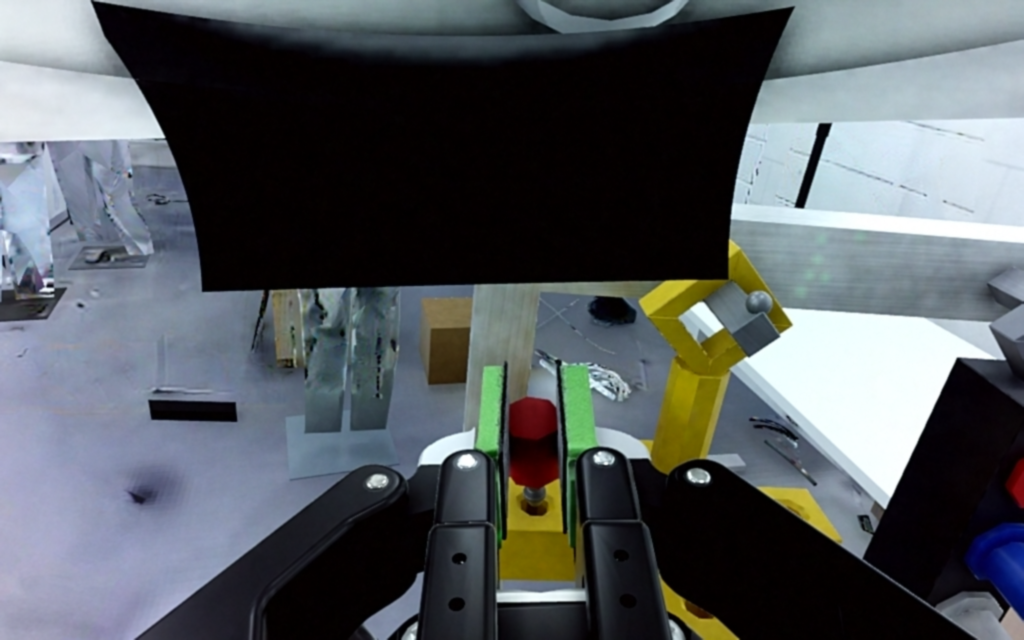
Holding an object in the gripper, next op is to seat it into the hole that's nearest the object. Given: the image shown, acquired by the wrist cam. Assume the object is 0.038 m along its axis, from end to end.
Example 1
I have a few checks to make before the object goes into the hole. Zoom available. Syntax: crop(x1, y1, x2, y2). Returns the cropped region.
crop(480, 410, 630, 560)
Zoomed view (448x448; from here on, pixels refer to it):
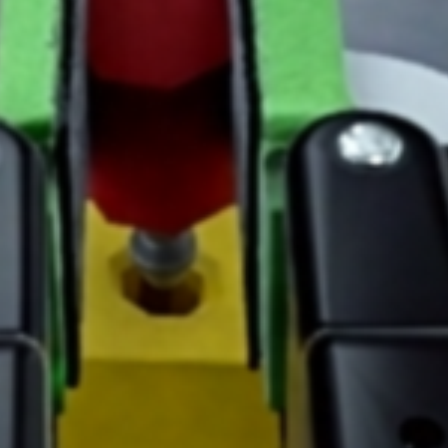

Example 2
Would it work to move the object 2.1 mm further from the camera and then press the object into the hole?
No. Tilt the object's rear end 6 degrees to the right and 13 degrees further from the camera, pivoting on its lower end. Then make that move, and slide it straight in.
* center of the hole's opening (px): (165, 276)
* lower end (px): (164, 274)
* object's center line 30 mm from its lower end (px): (156, 79)
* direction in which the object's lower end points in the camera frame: [0.05, 0.79, 0.61]
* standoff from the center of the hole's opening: 2.0 mm
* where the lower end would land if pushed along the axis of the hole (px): (162, 289)
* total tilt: 15 degrees
